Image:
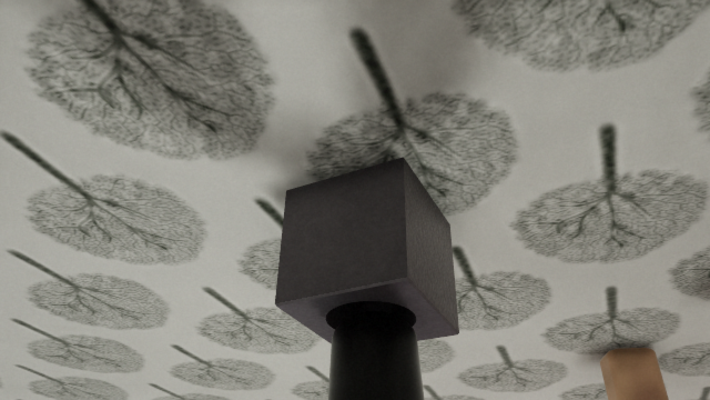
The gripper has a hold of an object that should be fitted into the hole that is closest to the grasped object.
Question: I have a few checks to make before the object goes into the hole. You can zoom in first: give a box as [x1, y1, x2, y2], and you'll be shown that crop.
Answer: [270, 200, 470, 400]
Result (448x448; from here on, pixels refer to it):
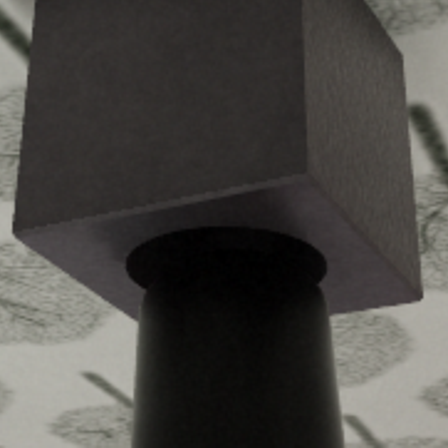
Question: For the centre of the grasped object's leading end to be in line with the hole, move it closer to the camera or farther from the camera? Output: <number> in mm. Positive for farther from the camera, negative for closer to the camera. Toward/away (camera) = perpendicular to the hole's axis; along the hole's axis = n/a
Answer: 0.2
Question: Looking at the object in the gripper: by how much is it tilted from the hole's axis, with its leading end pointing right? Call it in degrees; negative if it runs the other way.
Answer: -1
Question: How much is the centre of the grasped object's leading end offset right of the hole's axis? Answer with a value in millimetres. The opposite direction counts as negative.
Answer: 0.8
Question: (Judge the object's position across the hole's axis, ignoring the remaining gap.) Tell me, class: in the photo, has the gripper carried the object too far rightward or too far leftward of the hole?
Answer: It has carried it too far rightward.
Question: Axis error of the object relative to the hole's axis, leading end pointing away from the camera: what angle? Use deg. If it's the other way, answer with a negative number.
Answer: 25
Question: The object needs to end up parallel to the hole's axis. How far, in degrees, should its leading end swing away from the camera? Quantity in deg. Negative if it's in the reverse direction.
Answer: -25
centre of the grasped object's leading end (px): (233, 321)
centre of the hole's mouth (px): (226, 268)
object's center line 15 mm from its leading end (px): (237, 434)
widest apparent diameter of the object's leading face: 192 px
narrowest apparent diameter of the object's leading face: 141 px
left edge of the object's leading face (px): (137, 322)
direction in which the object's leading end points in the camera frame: [0.01, -0.51, 0.86]
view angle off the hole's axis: 67°
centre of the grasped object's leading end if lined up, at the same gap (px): (226, 322)
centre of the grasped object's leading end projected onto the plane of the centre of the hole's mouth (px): (233, 268)
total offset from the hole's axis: 0.8 mm
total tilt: 25°
